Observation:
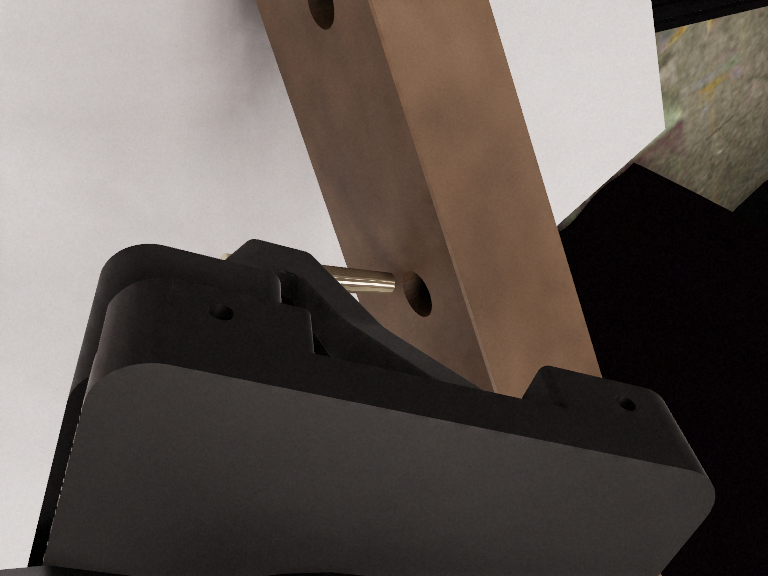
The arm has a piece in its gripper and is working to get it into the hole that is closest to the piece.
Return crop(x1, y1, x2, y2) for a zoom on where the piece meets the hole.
crop(310, 190, 480, 360)
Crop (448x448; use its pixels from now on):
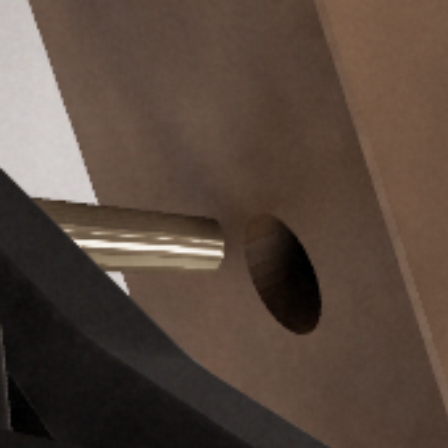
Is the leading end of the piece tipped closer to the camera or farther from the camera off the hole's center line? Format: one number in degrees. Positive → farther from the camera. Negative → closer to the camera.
6
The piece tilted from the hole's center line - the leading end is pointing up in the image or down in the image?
down
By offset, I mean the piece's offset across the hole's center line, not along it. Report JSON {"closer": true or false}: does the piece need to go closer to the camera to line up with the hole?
{"closer": true}
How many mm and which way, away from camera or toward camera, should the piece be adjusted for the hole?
6.3 mm toward the camera.
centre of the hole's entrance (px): (281, 274)
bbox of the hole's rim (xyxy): [244, 212, 321, 334]
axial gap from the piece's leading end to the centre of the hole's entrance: 2.0 mm
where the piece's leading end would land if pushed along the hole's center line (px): (230, 238)
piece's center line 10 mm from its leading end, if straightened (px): (116, 287)
